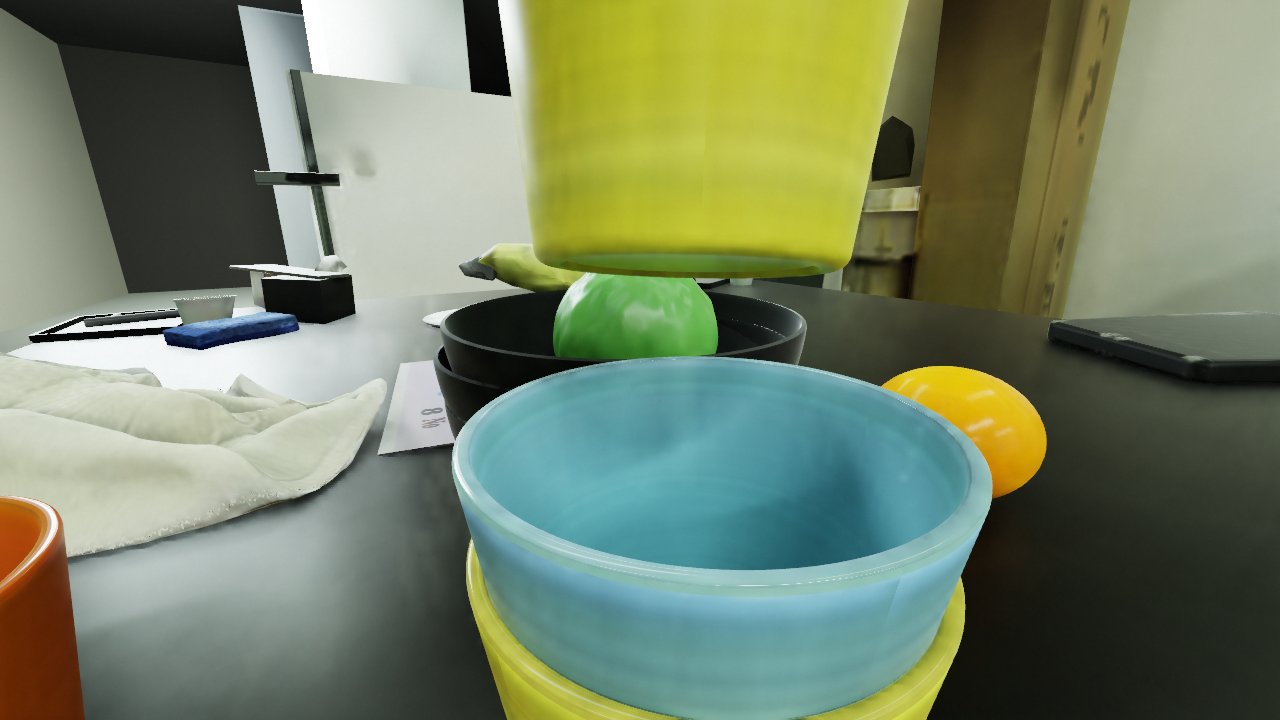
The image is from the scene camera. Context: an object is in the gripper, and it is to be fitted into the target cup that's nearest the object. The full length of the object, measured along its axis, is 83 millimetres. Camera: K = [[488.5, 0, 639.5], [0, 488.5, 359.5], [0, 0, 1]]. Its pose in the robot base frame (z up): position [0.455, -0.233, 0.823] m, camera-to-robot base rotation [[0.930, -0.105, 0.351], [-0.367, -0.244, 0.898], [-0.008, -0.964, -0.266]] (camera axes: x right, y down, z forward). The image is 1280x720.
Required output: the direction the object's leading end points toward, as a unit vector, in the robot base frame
[-0.09, -0.14, -0.99]
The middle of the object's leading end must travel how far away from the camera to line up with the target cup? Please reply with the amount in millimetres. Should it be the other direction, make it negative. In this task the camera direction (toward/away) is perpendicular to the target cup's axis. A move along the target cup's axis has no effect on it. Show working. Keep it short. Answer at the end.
Leading end at (687,269), target cup at (703,418)
Gap along the axis ≈ 22.8 mm
Pushed straight in, it lands at (685,388)
Its miss has a component of 29.3 px away from the camera
Scale that way ≈ 1.93 px/mm
Offset = 29.3 / 1.93 = 15.2 mm
Answer: -15.2
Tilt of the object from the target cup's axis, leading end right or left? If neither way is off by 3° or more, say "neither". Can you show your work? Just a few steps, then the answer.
Leading end at (687,269)
30 mm back along its center line: (693,97)
If it were straight, that would be at (690,87)
The difference has a component of 3.0 px right
At about 5.87 px/mm, that's 3.0 / 5.87 = 0.5 mm
Its top leans asin(0.5 / 30) = 1° that way, so its leading end points left
Answer: neither
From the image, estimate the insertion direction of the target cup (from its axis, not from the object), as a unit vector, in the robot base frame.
[0.00, 0.00, -1.00]
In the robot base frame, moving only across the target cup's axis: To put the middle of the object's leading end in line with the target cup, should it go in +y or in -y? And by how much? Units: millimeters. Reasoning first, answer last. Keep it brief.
Move right ≈ 3.4 mm, along [0.88, -0.47, 0.00]
Move away from the camera ≈ -15.2 mm, along [0.47, 0.88, 0.00]
y: 3.4 × -0.47 + -15.2 × 0.88 = -15.0 mm
Answer: -y, 15.0 mm
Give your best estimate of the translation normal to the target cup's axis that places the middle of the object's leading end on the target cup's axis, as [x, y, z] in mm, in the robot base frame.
[-4.1, -15.0, 0.0]
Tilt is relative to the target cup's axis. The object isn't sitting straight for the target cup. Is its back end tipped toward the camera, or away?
Away
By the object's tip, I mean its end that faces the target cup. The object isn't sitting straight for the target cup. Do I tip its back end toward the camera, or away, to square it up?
Toward
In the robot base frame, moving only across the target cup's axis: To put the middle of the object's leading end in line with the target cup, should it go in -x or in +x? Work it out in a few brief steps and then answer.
Move right ≈ 3.4 mm, along [0.88, -0.47, 0.00]
Move away from the camera ≈ -15.2 mm, along [0.47, 0.88, 0.00]
x: 3.4 × 0.88 + -15.2 × 0.47 = -4.2 mm
Answer: -x
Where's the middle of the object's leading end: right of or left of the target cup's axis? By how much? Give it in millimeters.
left, 3.4 mm
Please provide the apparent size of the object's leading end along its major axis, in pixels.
313 px
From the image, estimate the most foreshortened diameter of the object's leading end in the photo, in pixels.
26 px
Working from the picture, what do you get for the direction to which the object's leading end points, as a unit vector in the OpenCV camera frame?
[-0.03, 0.99, 0.11]
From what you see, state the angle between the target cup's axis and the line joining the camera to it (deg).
68°
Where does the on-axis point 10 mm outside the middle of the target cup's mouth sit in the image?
(705,359)
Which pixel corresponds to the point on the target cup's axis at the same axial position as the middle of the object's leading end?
(707,278)
